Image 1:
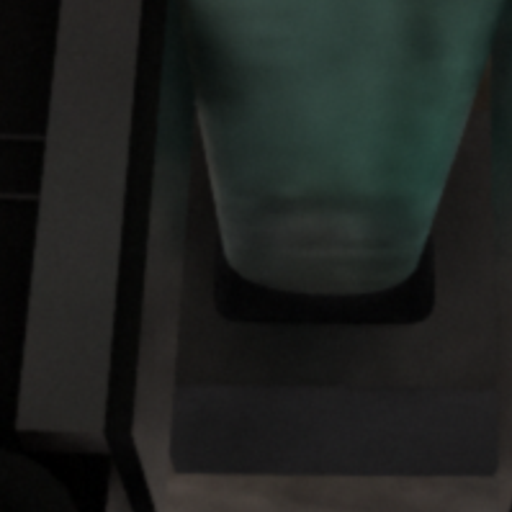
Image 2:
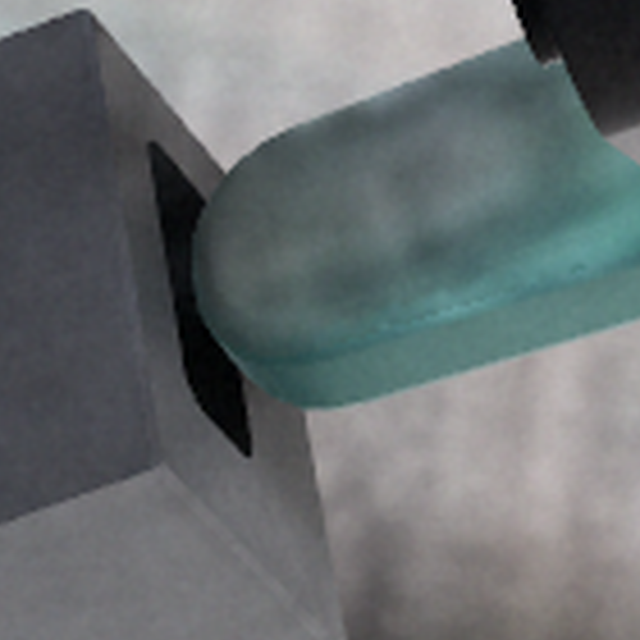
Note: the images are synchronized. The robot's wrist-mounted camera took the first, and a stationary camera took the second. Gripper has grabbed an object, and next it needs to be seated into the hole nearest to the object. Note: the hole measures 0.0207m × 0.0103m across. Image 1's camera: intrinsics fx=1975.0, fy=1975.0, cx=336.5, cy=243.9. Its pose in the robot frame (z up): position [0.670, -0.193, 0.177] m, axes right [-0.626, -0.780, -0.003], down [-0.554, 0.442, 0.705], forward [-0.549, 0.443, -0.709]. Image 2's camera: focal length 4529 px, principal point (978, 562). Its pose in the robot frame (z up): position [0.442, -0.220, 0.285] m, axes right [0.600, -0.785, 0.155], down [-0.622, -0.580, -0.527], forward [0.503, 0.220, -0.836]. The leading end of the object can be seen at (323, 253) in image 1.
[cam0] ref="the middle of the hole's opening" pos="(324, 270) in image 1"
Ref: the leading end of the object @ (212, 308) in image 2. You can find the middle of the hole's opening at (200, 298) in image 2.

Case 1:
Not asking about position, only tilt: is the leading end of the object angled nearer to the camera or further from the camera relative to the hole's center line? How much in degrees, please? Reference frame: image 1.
0°

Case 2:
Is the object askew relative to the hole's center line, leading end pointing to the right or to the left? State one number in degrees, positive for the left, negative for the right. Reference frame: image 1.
1

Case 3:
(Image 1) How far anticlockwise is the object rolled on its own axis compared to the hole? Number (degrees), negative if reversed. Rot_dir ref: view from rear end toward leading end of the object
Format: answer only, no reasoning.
-1

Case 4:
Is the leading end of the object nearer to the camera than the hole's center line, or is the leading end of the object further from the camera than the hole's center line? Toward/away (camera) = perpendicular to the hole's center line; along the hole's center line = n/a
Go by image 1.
further

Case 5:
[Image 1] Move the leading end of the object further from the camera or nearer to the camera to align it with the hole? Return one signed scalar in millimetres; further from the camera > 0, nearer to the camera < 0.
-1.7
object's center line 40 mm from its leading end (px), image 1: (335, 76)
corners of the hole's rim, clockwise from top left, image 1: (215, 218), (433, 220), (435, 324), (212, 321)
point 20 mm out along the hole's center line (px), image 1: (326, 194)
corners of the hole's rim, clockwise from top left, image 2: (144, 126), (211, 206), (257, 470), (188, 395)
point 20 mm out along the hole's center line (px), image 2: (491, 192)
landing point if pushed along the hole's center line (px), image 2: (211, 309)
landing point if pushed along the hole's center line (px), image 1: (323, 253)

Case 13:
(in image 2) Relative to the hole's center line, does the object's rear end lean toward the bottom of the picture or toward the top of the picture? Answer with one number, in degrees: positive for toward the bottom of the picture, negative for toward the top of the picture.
1
